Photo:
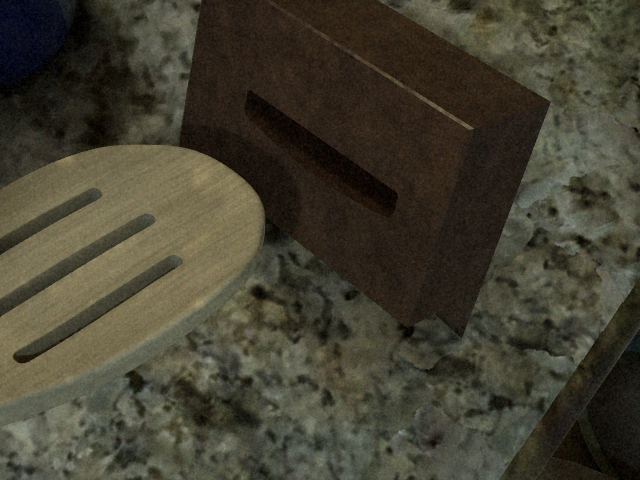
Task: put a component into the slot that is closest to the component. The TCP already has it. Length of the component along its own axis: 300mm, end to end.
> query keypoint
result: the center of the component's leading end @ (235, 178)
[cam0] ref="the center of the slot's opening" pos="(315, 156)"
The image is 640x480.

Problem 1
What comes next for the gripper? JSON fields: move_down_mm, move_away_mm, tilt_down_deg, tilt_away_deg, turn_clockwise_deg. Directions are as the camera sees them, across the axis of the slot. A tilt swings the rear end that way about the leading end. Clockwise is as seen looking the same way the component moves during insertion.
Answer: {"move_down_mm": 0.8, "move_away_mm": 5.3, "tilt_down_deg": -10, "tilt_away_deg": -8, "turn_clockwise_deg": 0}
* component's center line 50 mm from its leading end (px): (55, 281)
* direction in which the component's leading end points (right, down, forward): [0.71, -0.46, 0.53]
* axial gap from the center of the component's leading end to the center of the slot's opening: 31 mm
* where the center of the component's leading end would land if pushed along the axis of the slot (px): (328, 148)
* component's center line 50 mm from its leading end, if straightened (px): (51, 238)
